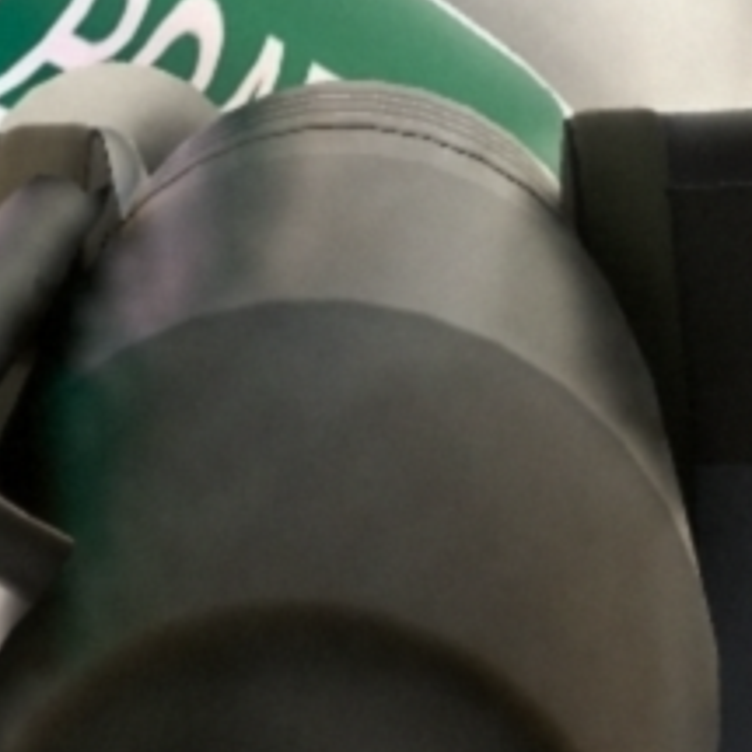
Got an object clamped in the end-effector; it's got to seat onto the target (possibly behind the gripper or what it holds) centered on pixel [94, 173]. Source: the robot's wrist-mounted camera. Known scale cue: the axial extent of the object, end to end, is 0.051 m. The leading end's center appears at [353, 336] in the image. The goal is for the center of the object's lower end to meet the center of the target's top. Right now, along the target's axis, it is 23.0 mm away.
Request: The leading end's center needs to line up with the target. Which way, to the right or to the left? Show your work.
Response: Leading end at [353, 336], target at [94, 173]
Gap along the axis ≈ 23.0 mm
Pushed straight on, it lands at [374, 214]
Its miss has a component of 280.7 px to the right
Scale that way ≈ 32.95 px/mm
Offset = 280.7 / 32.95 = 8.5 mm
Answer: Left
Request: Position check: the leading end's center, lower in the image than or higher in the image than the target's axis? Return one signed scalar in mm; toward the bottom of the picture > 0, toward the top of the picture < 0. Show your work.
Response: Leading end at [353, 336], target at [94, 173]
Gap along the axis ≈ 23.0 mm
Pushed straight on, it lands at [374, 214]
Its miss has a component of 38.0 px toward the bottom of the picture
Scale that way ≈ 32.92 px/mm
Offset = 38.0 / 32.92 = 1.2 mm
Answer: 1.2
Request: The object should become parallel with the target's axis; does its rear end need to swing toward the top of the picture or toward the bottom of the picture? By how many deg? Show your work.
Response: Leading end at [353, 336]
30 mm back along its center line: [323, 582]
If it were straight, that would be at [300, 646]
The difference has a component of 64.2 px toward the top of the picture
At about 63.73 px/mm, that's 64.2 / 63.73 = 1.0 mm
Its rear end leans asin(1.0 / 30) = 2° that way, so its leading end points toward the bottom of the picture
Answer: Down, 2°
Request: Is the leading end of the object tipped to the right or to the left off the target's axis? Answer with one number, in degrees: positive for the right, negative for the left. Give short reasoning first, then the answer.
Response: Leading end at [353, 336]
30 mm back along its center line: [323, 582]
If it were straight, that would be at [300, 646]
The difference has a component of 23.5 px to the right
At about 64.06 px/mm, that's 23.5 / 64.06 = 0.4 mm
Its rear end leans asin(0.4 / 30) = 1° that way, so its leading end points to the left
Answer: -1
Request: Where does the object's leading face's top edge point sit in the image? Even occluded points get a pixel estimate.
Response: [354, 78]
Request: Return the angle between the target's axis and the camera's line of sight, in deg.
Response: 9°
